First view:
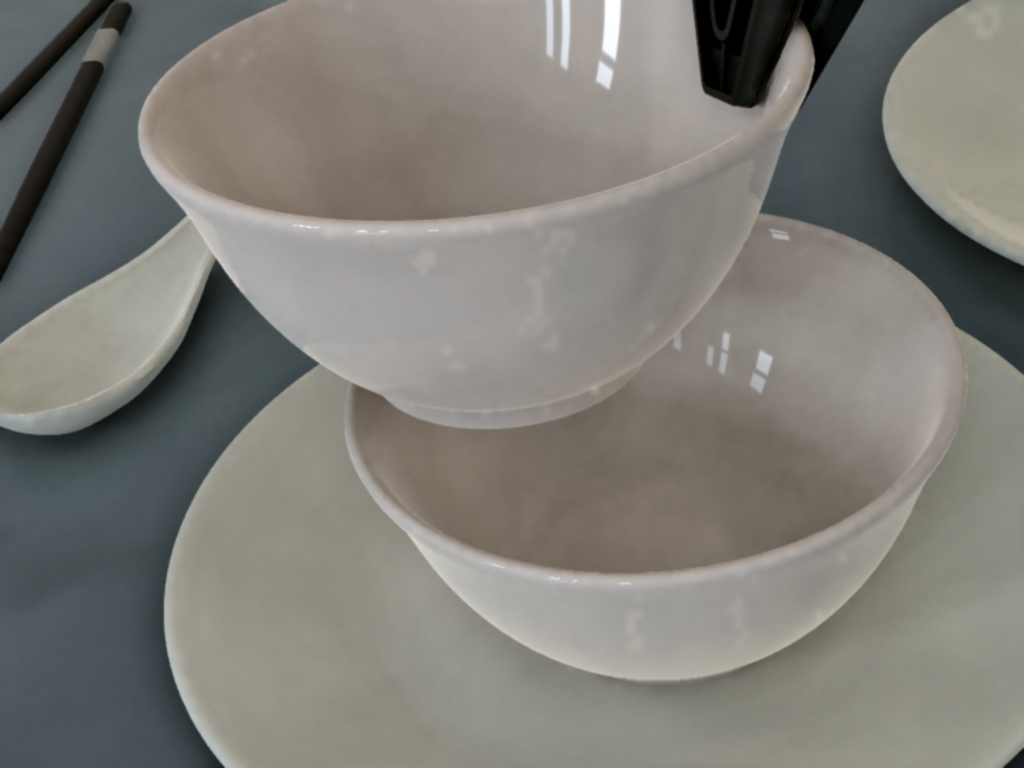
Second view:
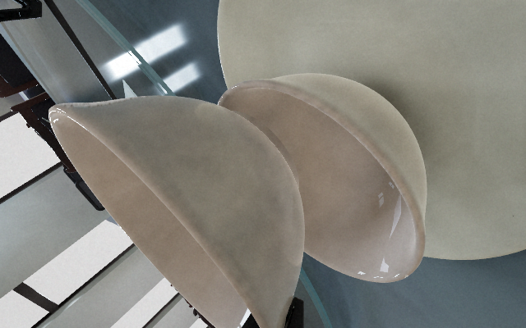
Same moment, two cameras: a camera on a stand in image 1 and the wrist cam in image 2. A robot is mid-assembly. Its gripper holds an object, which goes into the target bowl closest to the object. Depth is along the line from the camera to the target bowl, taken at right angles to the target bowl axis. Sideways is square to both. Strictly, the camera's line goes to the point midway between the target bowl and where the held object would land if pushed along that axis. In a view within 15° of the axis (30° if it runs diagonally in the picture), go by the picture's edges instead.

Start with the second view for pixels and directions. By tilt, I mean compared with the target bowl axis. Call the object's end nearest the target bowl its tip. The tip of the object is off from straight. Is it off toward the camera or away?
away
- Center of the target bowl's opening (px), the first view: [649, 370]
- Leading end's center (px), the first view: [510, 352]
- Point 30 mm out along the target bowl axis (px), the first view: [634, 230]
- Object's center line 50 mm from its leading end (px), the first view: [476, 96]
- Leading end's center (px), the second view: [253, 159]
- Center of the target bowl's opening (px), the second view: [298, 192]
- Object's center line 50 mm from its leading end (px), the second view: [165, 235]
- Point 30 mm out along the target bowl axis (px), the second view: [253, 238]
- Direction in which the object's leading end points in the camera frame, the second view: [0.64, -0.57, 0.51]
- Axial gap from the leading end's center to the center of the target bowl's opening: 5 mm
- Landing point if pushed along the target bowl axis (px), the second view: [261, 152]
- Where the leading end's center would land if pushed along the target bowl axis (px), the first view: [513, 375]

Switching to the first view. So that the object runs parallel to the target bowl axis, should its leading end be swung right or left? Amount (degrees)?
Right, 1°

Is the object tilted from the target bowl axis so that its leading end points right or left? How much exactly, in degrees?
Left, 1°
